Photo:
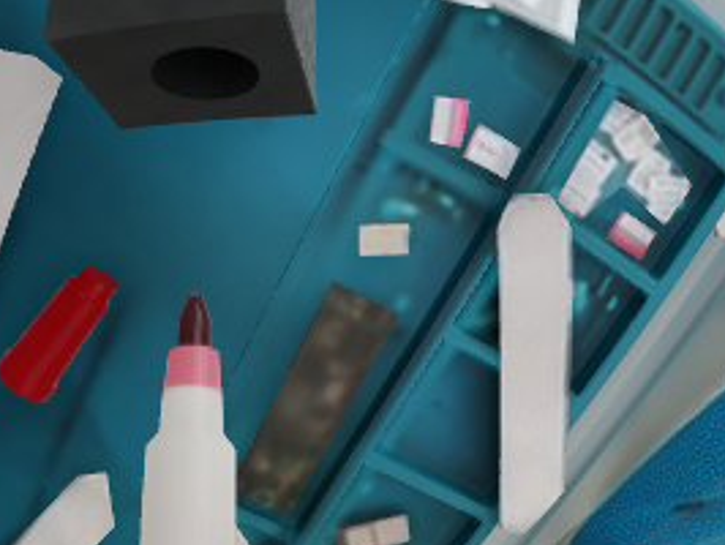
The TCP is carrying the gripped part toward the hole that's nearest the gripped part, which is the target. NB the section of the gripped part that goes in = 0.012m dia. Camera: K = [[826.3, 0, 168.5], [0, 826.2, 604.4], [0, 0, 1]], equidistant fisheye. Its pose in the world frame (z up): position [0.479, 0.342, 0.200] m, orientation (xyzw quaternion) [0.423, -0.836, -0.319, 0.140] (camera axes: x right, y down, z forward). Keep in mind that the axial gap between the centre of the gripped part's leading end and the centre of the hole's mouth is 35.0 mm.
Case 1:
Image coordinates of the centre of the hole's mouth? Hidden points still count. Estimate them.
[204, 74]
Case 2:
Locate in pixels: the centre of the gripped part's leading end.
[195, 293]
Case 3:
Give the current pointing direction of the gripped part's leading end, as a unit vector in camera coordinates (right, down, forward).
[0.04, -1.00, -0.02]
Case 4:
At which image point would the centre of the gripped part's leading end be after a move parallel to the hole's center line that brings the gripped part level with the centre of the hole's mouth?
[203, 74]
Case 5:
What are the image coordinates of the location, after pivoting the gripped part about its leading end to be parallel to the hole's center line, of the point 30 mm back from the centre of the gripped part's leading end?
[186, 512]
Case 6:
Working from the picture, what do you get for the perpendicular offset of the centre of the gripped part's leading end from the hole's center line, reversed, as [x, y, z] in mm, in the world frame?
[-0.2, -0.1, -0.2]
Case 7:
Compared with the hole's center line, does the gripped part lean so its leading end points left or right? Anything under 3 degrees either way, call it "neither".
neither
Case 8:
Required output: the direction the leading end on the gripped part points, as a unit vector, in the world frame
[0.61, -0.48, -0.64]
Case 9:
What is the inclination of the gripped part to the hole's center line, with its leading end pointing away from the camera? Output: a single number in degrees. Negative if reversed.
5
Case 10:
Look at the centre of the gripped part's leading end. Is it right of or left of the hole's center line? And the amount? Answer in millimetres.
Left, 0.2 mm
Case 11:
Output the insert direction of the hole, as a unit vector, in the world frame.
[0.64, -0.51, -0.57]
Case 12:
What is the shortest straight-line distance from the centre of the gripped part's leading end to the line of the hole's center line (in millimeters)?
0.3 mm
